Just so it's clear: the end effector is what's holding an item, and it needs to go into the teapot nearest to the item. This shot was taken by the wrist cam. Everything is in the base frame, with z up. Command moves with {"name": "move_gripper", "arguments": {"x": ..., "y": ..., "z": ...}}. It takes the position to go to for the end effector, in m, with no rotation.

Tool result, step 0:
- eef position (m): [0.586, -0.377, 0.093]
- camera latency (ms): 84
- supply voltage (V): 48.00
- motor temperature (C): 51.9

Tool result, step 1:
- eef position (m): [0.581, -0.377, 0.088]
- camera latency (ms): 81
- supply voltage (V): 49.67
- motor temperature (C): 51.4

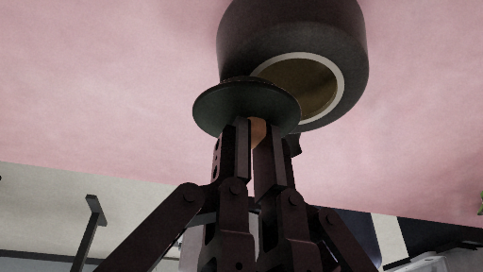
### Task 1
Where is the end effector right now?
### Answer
[0.581, -0.377, 0.088]
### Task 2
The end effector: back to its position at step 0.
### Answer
{"name": "move_gripper", "arguments": {"x": 0.586, "y": -0.377, "z": 0.093}}
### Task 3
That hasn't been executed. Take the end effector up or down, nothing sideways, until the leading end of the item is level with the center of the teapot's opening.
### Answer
{"name": "move_gripper", "arguments": {"x": 0.581, "y": -0.377, "z": 0.082}}
